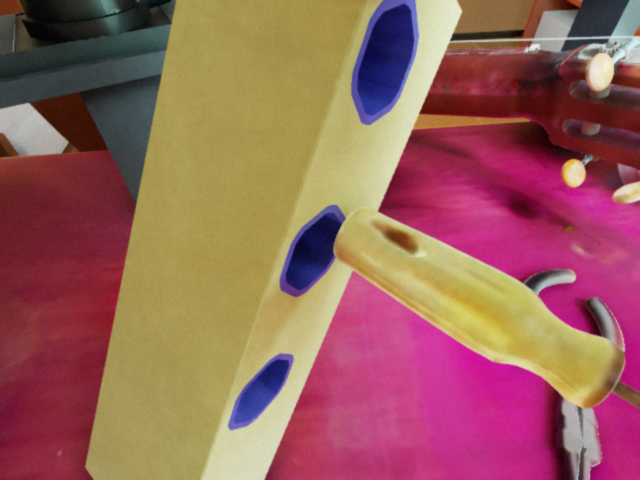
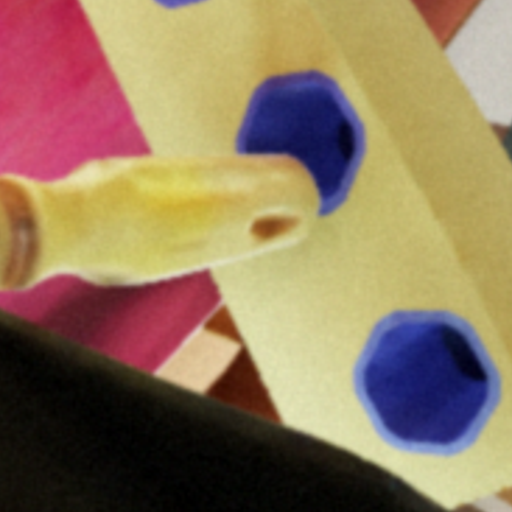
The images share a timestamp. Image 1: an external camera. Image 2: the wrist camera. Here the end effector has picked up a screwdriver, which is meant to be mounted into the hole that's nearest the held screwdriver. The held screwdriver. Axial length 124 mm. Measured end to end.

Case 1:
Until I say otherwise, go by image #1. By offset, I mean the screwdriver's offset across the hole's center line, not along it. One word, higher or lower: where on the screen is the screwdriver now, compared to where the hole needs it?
higher

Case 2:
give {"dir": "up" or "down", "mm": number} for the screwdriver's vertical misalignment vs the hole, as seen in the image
{"dir": "up", "mm": 10}

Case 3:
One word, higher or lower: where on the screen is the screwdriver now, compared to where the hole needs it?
higher

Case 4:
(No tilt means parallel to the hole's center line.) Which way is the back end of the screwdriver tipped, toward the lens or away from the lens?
Away from the lens

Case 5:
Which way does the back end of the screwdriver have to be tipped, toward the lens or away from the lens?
Toward the lens

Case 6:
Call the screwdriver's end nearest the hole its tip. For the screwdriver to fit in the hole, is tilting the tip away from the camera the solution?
Yes

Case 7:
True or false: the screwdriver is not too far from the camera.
False

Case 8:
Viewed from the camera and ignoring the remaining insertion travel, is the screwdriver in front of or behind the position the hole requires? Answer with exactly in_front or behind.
behind

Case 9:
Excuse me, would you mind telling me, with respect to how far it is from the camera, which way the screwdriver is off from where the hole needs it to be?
Too far from the camera
